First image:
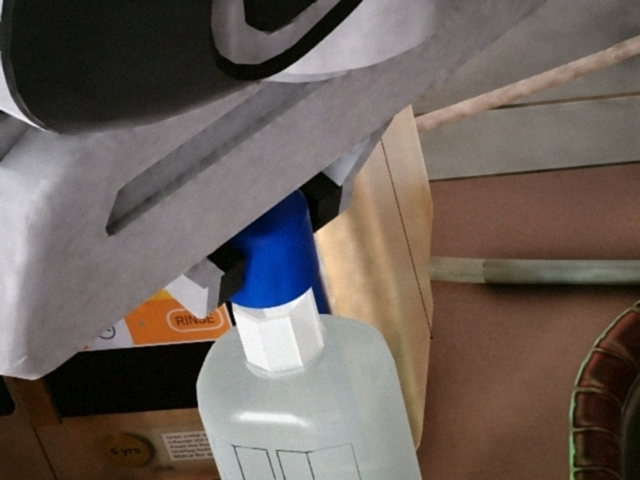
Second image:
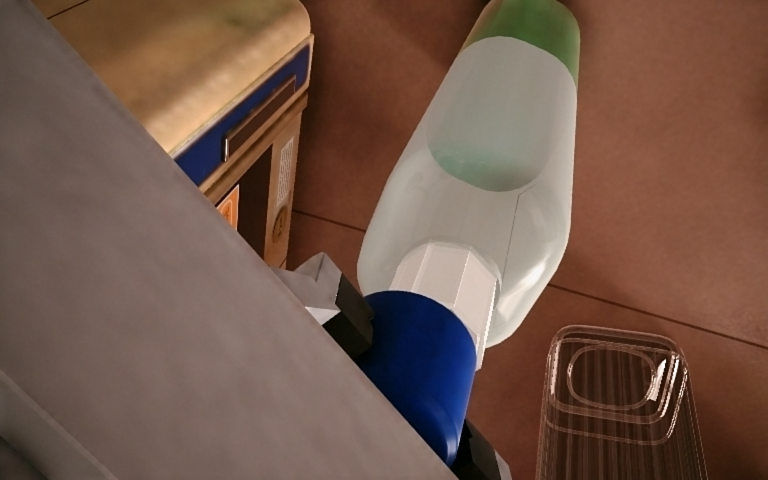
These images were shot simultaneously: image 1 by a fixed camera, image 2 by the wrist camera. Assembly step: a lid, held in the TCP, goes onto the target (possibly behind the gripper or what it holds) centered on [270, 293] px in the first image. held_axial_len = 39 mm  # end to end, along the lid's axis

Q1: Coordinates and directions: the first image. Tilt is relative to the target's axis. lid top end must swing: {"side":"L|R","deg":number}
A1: {"side":"L","deg":2}
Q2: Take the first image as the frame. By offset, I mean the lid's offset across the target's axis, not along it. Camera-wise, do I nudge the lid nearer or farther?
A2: nearer
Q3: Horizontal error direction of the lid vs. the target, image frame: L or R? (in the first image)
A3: R
